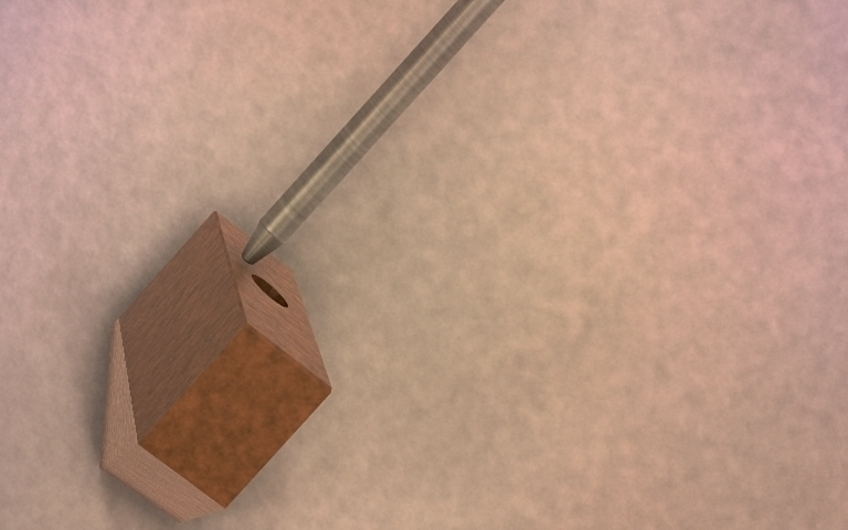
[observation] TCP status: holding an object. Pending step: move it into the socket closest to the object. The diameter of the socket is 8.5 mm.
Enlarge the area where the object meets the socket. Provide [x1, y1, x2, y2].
[120, 120, 340, 340]
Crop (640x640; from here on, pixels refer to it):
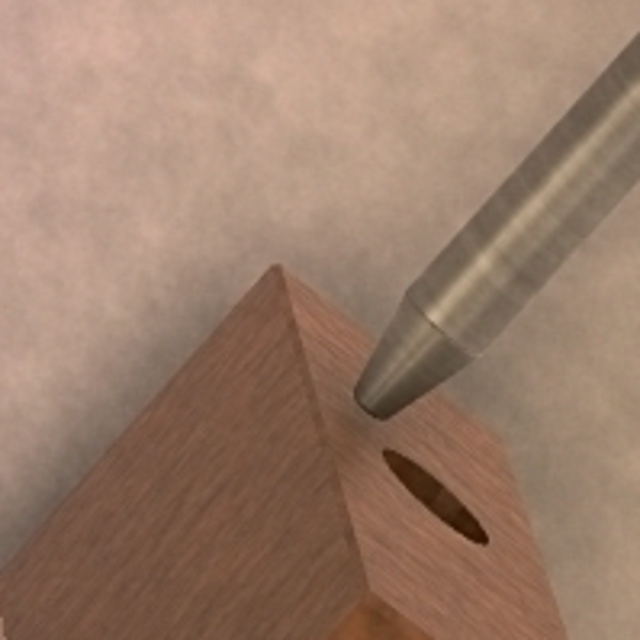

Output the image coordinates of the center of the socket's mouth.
(435, 496)

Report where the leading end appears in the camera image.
(366, 408)

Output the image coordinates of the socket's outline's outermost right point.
(488, 544)

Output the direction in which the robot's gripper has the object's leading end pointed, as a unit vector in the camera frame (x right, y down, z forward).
[-0.67, 0.73, 0.17]

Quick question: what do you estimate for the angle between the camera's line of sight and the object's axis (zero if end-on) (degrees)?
78°

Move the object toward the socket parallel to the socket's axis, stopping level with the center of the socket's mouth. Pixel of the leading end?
(357, 419)

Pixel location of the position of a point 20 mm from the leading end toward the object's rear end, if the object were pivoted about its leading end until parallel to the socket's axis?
(586, 162)

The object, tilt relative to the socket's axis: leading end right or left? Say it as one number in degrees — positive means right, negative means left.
0

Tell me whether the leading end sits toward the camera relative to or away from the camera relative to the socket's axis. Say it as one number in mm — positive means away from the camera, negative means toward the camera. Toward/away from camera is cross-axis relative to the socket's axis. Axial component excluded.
1.8

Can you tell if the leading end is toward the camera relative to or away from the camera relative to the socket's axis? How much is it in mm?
away, 1.8 mm
